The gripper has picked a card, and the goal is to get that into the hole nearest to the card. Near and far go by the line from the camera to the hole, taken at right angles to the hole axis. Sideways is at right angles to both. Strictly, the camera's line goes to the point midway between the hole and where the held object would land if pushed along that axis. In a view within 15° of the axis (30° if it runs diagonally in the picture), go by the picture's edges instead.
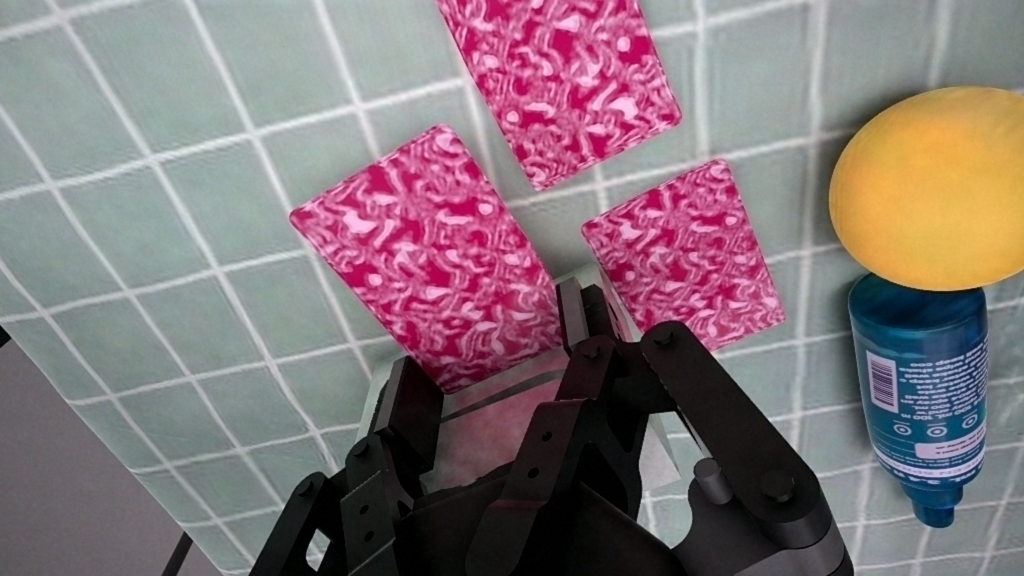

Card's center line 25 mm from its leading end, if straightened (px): [479, 317]
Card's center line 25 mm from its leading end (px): [478, 319]
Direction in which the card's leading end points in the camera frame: [0.48, 0.70, 0.53]
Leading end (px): [515, 366]
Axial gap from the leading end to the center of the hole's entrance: 0 mm
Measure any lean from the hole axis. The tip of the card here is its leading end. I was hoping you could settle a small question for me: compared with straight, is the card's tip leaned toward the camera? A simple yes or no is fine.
No
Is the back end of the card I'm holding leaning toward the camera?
Yes.
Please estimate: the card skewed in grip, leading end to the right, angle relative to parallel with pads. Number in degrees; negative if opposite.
0
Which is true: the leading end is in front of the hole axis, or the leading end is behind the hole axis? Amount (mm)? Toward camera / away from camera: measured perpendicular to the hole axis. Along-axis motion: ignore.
5 mm behind
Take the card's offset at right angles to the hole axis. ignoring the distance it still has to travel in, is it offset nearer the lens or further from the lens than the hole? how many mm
further from the lens, 5 mm
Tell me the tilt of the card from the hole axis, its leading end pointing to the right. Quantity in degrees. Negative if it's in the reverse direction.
2
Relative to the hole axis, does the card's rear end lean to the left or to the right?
Left
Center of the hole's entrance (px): [487, 400]
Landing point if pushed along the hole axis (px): [515, 367]
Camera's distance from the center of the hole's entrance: 19.8 cm
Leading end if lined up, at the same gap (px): [486, 399]
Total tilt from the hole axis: 3°
